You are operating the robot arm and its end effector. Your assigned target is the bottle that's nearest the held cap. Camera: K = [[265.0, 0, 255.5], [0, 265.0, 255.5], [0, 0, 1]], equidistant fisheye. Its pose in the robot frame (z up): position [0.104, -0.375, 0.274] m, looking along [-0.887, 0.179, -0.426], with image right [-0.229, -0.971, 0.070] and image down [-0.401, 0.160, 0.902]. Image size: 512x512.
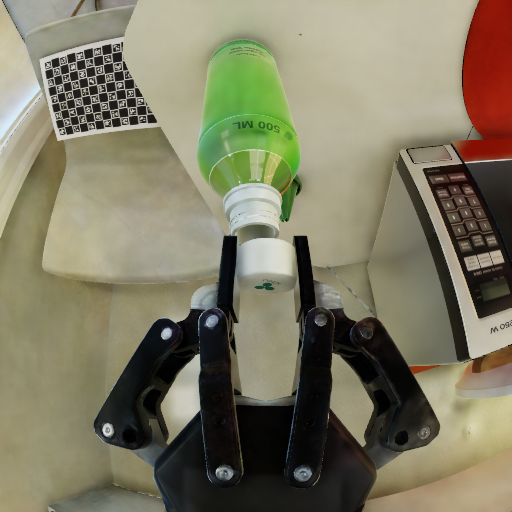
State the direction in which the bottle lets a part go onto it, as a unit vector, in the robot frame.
[0.00, 0.00, -1.00]

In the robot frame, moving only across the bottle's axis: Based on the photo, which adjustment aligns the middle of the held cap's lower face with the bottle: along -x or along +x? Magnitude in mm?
1.2 mm +x

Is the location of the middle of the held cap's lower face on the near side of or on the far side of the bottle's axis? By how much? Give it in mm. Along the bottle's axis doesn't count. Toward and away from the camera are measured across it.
0.3 mm to the far side

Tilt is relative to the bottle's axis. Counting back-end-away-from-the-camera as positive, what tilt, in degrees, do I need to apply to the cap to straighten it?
3 degrees

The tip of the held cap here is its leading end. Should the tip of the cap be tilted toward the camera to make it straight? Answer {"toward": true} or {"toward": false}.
{"toward": true}

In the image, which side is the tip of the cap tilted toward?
Right

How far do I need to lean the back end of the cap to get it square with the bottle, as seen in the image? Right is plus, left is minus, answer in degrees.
5°

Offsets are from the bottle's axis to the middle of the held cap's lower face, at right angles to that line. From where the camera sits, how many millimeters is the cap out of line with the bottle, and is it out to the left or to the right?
5.0 mm, to the right

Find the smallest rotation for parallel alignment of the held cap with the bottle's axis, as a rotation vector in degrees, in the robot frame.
[4, -4, 0]

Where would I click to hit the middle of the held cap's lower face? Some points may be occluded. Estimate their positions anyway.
[266, 252]

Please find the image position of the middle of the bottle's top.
[255, 235]

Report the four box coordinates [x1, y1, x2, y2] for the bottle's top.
[230, 222, 279, 246]

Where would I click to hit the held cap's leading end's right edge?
[296, 252]

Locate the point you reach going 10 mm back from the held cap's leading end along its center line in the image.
[266, 271]

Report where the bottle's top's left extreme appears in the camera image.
[230, 237]

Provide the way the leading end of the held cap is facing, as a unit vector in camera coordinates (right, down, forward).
[0.02, -0.88, 0.47]

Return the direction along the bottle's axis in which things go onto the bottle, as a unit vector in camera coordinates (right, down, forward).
[-0.07, -0.90, 0.43]

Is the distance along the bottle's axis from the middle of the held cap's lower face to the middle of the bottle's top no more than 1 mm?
No

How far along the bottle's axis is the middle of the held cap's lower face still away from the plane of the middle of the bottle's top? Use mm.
10.1 mm

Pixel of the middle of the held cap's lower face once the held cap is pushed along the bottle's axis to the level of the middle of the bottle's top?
[264, 234]

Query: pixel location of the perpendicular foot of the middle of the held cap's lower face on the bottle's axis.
[256, 253]

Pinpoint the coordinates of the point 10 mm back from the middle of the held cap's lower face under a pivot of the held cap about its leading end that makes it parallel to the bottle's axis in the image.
[268, 271]

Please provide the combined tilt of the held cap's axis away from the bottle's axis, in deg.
6

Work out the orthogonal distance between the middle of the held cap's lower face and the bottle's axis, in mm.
5.0
